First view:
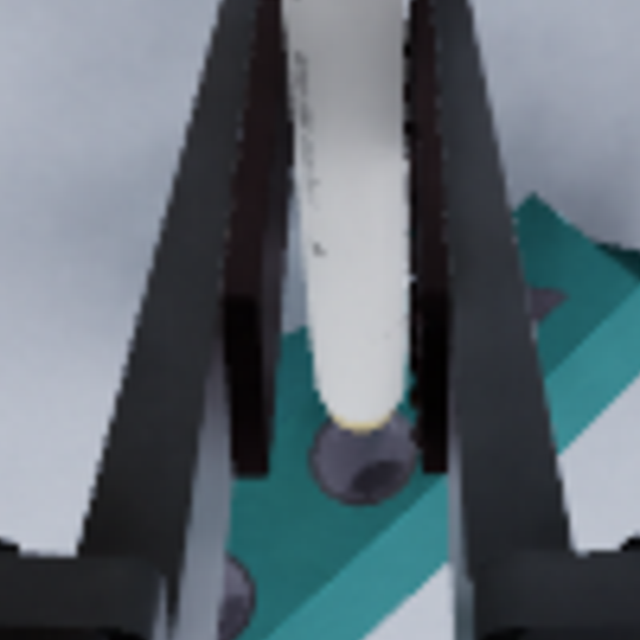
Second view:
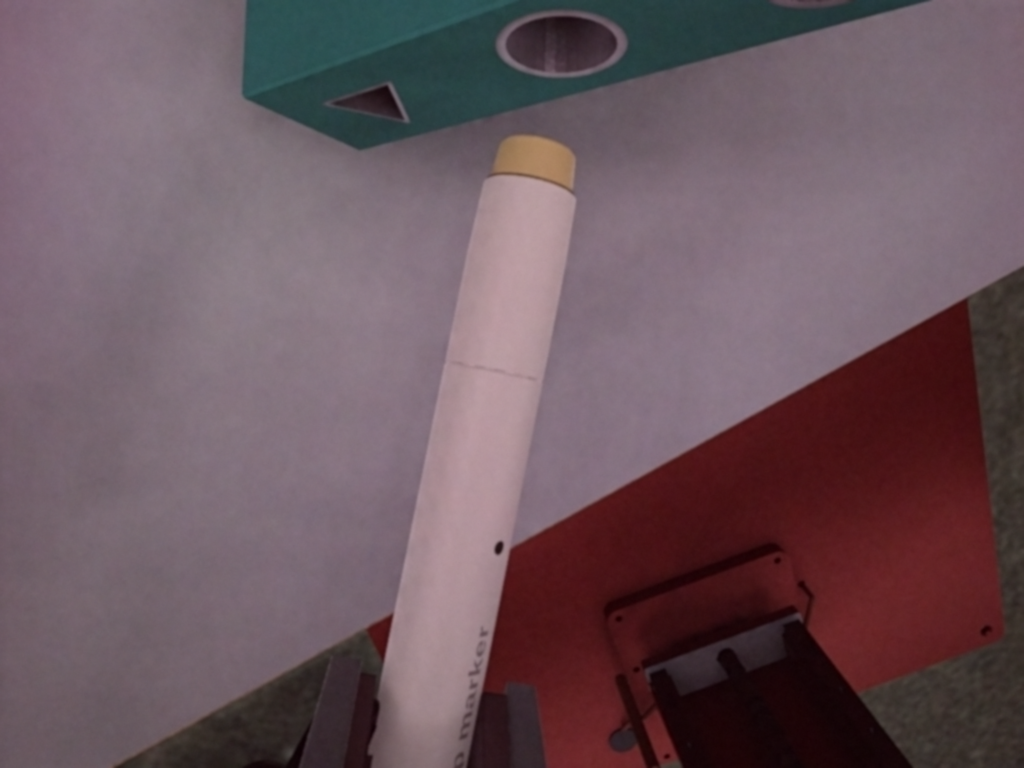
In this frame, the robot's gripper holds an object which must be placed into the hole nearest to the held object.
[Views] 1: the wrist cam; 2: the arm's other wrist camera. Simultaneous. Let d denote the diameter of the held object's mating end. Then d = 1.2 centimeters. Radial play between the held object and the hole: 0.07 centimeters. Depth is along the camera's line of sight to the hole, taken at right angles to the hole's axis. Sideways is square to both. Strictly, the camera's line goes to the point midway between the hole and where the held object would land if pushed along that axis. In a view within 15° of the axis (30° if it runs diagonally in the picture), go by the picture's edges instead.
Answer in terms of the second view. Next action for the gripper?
Tilt the object's back end 10 degrees right and 2 degrees towards the camera, pivoting on its leading end. Shift the object 2.5 mm right and 3.0 mm towards the camera. Then slide it straight in.

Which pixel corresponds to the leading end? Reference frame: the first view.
(361,401)

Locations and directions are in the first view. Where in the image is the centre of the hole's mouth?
(363,454)

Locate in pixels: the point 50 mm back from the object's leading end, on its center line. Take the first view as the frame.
(353,207)

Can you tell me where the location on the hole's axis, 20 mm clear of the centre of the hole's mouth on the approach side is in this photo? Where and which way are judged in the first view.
(335,402)

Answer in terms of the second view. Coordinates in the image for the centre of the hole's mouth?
(561,46)

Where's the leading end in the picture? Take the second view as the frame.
(538,148)

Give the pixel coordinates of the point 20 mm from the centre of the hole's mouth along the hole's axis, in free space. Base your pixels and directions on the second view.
(558,210)

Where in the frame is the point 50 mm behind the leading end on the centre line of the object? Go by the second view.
(458,549)

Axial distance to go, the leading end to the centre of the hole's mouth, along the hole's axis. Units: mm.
11.4 mm

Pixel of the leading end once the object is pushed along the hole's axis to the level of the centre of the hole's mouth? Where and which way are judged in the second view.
(540,58)

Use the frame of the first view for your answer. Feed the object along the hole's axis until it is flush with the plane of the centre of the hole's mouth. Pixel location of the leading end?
(376,431)
